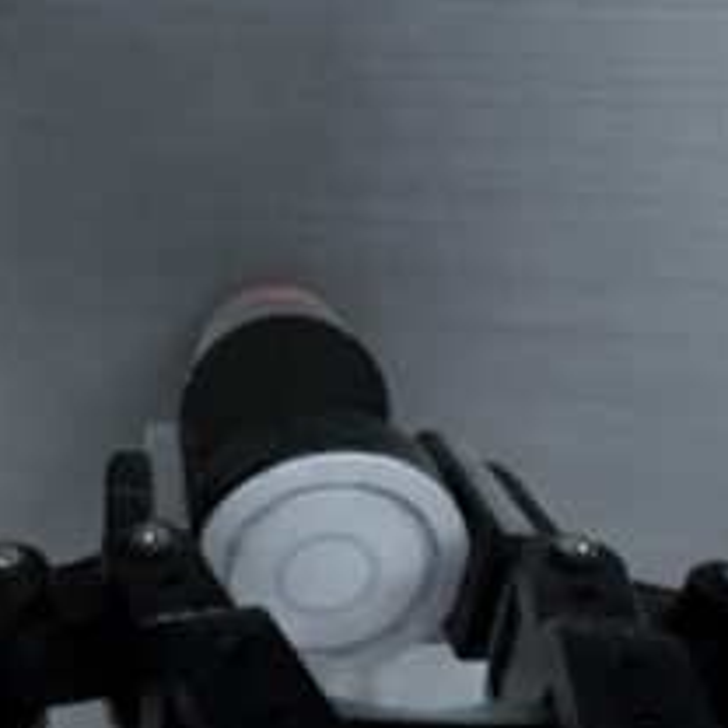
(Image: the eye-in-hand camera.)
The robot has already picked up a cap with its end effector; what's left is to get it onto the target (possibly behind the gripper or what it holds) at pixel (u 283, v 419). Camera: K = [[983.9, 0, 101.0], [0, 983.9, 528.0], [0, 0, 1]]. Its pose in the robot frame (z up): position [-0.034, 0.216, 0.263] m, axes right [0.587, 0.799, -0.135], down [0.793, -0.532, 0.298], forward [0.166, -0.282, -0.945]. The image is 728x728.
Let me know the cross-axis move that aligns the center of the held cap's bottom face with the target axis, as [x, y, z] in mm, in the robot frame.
[-8.8, 2.3, 0.0]

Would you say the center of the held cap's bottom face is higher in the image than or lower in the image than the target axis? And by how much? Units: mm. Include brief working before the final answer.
Leading end at x=312, y=526, target at x=283, y=419
Gap along the axis ≈ 41.4 mm
Pushed straight on, it lands at x=298, y=463
Its miss has a component of 43.0 px toward the bottom of the picture
Scale that way ≈ 5.07 px/mm
Offset = 43.0 / 5.07 = 8.5 mm
So: lower, 8.5 mm

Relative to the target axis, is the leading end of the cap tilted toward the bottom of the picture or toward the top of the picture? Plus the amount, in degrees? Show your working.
Leading end at x=312, y=526
10 mm back along its center line: x=323, y=564
If it were straight, that would be at x=317, y=546
The difference has a component of 18.9 px toward the bottom of the picture
At about 6.49 px/mm, that's 18.9 / 6.49 = 2.9 mm
Its rear end leans asin(2.9 / 10) = 17° that way, so its leading end points toward the top of the picture
So: up, 17 degrees

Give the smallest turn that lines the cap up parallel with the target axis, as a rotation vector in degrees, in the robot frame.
[-4, -18, 0]

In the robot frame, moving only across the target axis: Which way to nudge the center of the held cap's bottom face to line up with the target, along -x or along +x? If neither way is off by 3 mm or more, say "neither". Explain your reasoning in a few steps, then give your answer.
Move right ≈ -3.3 mm, along [0.59, 0.81, 0.00]
Move toward the bottom of the picture ≈ -8.5 mm, along [0.81, -0.59, 0.00]
x: -3.3 × 0.59 + -8.5 × 0.81 = -8.8 mm
So: -x

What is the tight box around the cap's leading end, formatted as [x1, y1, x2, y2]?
[183, 410, 444, 625]

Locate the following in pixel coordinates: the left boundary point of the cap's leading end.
x=182, y=529

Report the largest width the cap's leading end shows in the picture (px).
265 px

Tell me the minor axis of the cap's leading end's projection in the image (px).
210 px

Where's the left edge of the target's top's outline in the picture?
x=178, y=417

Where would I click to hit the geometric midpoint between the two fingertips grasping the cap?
x=292, y=474

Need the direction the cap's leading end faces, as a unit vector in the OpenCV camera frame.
[0.01, -0.57, 0.82]

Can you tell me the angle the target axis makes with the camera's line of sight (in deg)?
11 degrees

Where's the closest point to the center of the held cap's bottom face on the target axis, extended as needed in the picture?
x=293, y=472

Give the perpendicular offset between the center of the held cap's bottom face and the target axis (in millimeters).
9.1 mm
